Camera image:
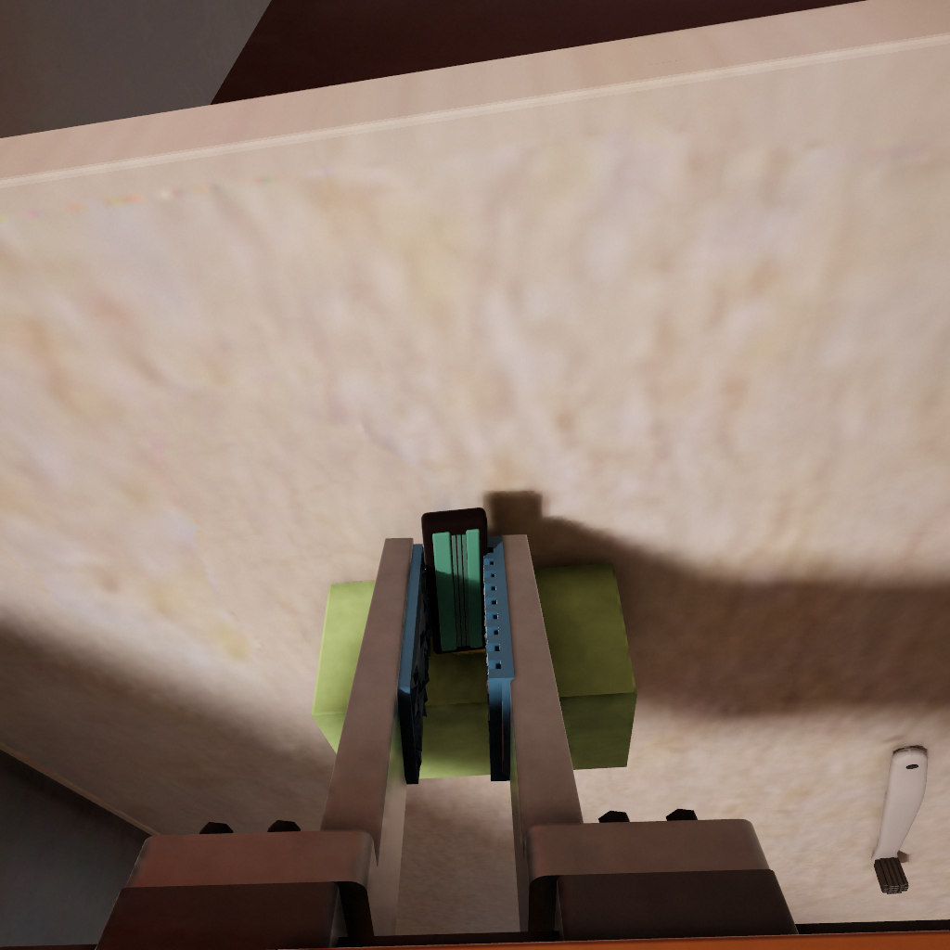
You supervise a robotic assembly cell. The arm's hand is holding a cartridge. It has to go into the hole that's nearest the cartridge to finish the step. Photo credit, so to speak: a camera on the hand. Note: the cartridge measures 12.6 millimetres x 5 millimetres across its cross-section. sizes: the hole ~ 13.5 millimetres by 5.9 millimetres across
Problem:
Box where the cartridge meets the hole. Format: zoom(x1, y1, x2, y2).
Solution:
zoom(380, 490, 590, 700)
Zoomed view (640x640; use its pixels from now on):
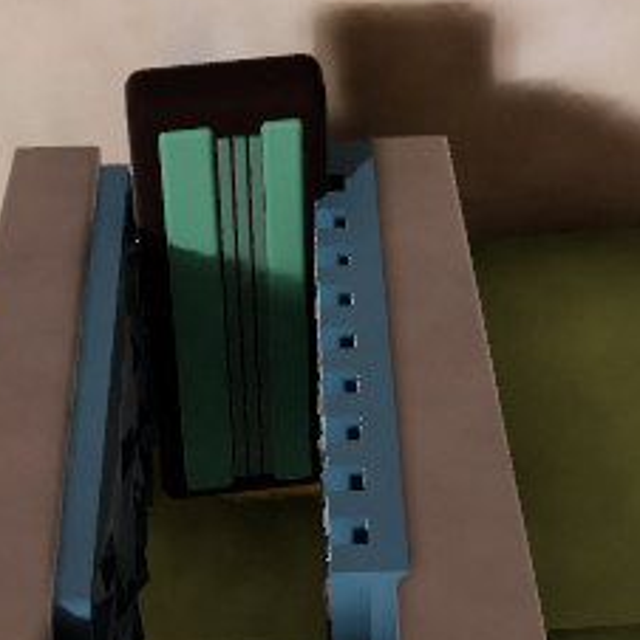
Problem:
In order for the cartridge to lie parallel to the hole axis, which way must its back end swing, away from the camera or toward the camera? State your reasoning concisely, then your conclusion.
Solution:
Leading end at (245, 473)
30 mm back along its center line: (230, 189)
If it were straight, that would be at (188, 244)
The difference has a component of 48.4 px away from the camera
At about 12.58 px/mm, that's 48.4 / 12.58 = 3.8 mm
Its back end leans asin(3.8 / 30) = 7° that way, so its leading end points toward the camera
Answer: toward
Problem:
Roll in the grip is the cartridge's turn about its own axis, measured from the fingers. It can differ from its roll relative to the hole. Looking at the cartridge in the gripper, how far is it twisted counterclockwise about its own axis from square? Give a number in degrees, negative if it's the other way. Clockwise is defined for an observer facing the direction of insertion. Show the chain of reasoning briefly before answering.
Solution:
Across its leading end, its midline runs from (160, 482) to (329, 463)
Square in the fingers, that would run from (159, 475) to (330, 470)
So it's rolled about 6° counterclockwise
Answer: 6
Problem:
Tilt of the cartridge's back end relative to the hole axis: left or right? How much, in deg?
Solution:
right, 6 deg
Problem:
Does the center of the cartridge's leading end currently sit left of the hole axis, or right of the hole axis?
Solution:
left
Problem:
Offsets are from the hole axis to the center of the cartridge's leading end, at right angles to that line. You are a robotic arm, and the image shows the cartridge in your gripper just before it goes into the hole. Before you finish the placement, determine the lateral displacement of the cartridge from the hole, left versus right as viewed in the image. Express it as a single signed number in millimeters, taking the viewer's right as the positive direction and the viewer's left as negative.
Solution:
-4.3 mm
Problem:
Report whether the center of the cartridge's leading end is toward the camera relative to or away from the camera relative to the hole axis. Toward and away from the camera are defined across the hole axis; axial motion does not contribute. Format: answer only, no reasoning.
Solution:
toward
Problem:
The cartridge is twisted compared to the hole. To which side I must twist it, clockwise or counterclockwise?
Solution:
Clockwise
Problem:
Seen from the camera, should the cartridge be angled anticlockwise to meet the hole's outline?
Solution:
No
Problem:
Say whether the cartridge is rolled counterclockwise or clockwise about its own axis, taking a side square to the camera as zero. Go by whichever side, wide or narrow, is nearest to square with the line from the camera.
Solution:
counterclockwise
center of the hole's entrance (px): (299, 457)
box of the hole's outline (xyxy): [211, 418, 388, 495]
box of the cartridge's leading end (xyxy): [157, 438, 333, 508]
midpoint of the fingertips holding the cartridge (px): (235, 286)
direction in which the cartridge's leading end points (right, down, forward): [0.02, 0.77, 0.64]
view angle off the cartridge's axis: 37 deg
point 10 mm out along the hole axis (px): (285, 389)
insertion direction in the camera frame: [0.11, 0.66, 0.74]
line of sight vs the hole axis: 29 deg
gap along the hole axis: 3.4 mm
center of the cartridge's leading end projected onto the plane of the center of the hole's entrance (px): (250, 495)
